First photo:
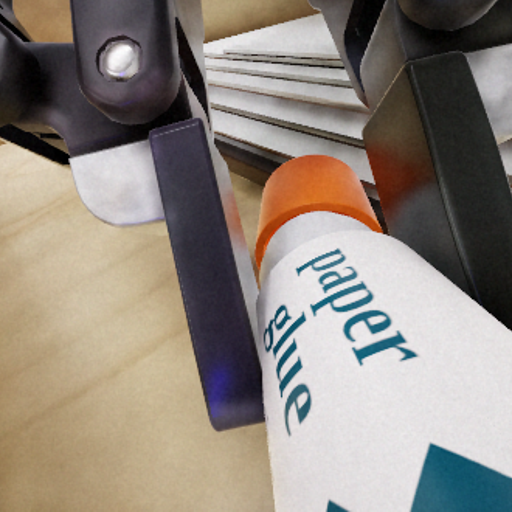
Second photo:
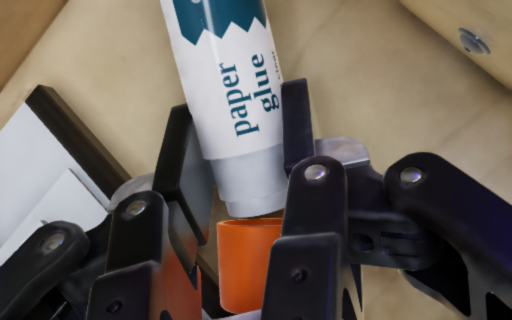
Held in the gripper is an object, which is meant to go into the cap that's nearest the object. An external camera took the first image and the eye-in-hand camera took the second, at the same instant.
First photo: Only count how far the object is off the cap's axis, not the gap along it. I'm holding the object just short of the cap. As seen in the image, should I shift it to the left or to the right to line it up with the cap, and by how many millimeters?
To the right, 1 mm
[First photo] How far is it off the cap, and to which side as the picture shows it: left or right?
1 mm to the left
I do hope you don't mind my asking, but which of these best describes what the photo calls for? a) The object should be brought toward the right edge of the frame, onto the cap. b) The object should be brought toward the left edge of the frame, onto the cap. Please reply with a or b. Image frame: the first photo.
a
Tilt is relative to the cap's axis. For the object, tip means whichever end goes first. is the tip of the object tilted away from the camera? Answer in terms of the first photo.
yes
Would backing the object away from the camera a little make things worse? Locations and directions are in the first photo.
No
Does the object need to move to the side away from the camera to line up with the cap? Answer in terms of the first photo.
Yes
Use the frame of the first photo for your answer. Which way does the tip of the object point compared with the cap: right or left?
Left
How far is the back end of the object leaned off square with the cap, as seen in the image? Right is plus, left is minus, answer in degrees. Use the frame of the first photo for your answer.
10.4°
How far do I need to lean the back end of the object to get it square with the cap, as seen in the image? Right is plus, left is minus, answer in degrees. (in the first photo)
-10.4°
